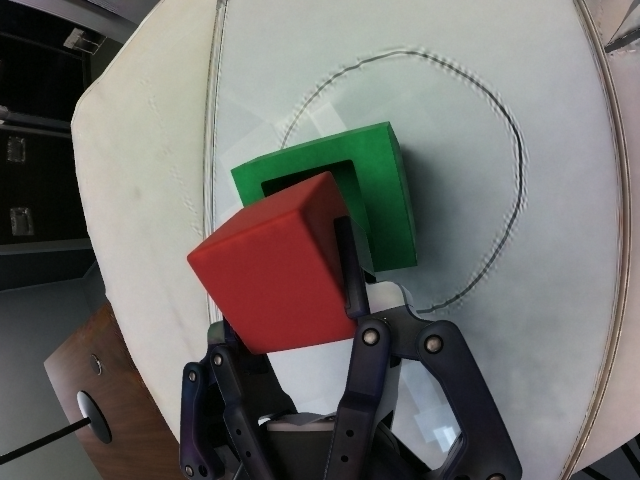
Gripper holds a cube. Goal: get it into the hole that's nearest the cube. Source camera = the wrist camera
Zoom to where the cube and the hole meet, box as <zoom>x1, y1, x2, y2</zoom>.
<zoom>170, 110, 380, 320</zoom>
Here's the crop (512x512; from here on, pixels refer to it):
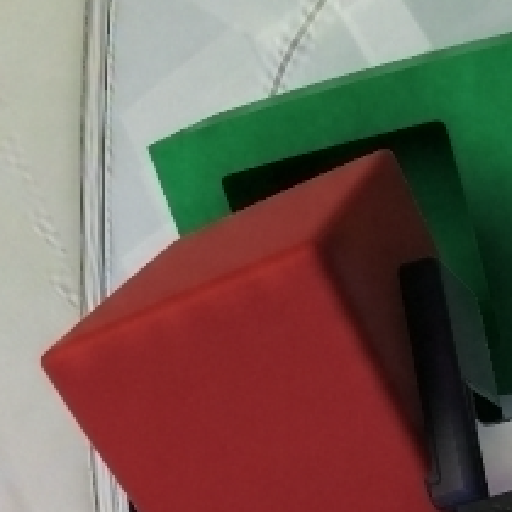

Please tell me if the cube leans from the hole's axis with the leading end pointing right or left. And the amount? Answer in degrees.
left, 1°

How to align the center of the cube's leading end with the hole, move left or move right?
right

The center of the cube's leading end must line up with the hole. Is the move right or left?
right

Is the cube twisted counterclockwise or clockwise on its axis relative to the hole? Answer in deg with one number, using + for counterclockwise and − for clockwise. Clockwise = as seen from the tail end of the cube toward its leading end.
+9

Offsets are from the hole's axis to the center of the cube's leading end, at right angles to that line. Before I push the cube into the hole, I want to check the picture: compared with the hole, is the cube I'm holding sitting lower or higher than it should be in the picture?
lower

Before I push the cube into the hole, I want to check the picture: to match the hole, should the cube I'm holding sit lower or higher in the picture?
higher
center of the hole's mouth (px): x=360, y=261
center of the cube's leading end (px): x=331, y=307
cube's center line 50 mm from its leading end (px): x=243, y=460
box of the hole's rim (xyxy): [219, 118, 502, 380]
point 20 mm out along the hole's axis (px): x=336, y=298
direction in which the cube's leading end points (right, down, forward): [0.21, -0.44, 0.87]
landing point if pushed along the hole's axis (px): x=356, y=270
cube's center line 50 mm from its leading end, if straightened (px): x=236, y=455
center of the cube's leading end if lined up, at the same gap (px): x=336, y=298
